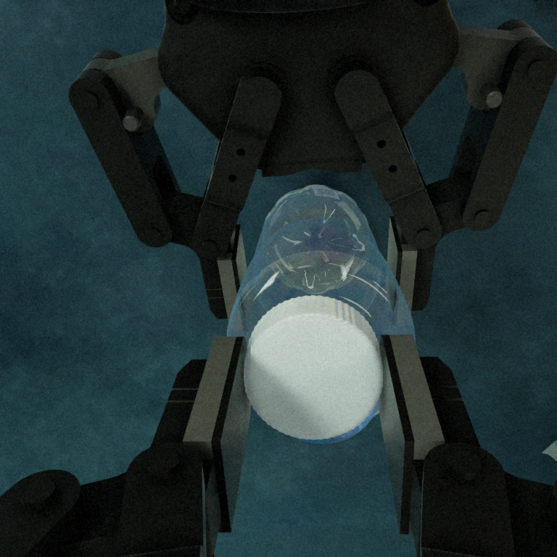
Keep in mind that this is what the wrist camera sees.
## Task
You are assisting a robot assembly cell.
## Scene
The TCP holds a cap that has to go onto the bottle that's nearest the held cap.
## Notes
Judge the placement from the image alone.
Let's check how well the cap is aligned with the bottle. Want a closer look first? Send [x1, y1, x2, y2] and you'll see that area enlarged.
[160, 220, 450, 510]
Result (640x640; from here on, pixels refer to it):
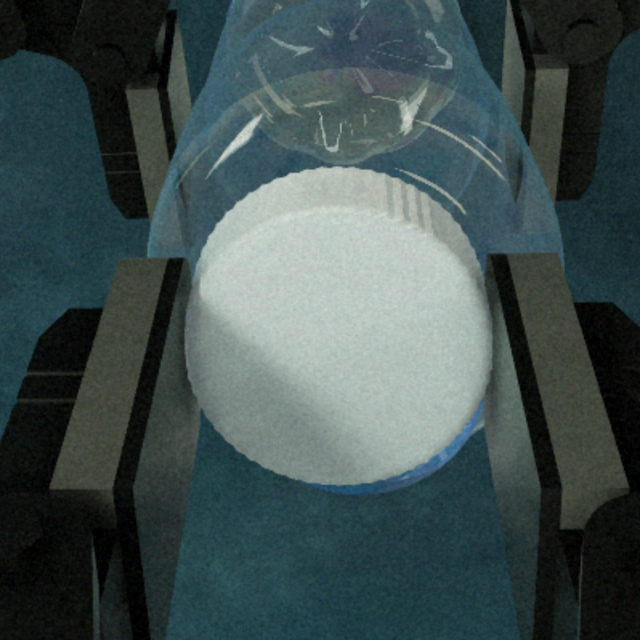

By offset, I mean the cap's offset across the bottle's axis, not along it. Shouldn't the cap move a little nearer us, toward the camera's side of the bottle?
No

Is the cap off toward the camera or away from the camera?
toward the camera

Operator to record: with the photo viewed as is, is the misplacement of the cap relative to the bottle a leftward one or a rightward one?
Leftward

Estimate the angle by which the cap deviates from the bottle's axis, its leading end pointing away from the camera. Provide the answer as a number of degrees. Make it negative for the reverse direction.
-1
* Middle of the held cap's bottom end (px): (337, 303)
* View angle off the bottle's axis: 28 degrees
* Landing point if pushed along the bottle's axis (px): (337, 294)

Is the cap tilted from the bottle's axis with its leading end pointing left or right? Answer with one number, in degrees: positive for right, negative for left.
0
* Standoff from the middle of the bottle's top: 2.3 mm
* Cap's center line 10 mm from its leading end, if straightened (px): (338, 344)
